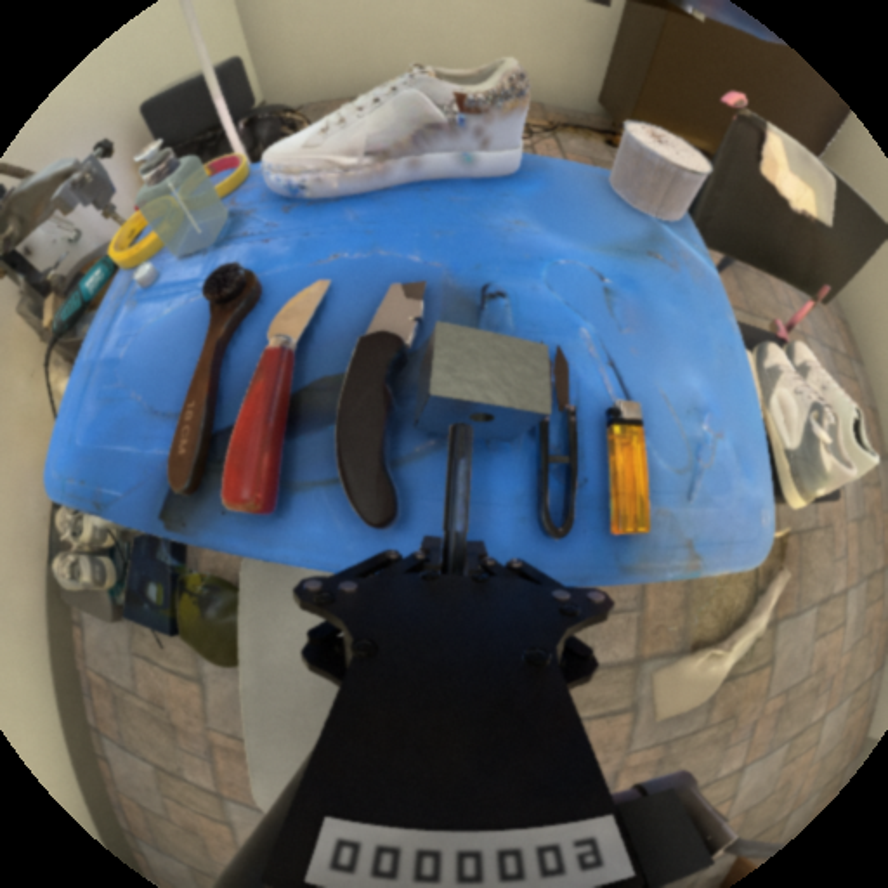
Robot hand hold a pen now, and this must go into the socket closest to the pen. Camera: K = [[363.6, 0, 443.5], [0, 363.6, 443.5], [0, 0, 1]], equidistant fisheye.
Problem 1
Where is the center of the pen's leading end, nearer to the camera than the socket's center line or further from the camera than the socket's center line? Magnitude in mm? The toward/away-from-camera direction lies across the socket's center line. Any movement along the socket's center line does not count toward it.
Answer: Can't tell exactly from this view: probably between 5 mm nearer and 5 mm further. I'd look again from closer, or from another side.
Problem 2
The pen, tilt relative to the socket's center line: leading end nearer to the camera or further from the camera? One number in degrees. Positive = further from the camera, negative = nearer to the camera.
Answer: 0
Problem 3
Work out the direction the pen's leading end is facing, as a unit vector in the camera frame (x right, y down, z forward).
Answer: [0.08, -0.96, 0.28]
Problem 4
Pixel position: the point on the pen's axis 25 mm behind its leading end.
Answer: [457, 477]
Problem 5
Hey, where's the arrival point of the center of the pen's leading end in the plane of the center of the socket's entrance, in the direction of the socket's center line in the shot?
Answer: [462, 414]
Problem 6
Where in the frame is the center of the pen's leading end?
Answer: [461, 425]
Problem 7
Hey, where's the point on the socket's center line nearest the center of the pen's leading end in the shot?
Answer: [481, 428]
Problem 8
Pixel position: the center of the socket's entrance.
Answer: [481, 417]
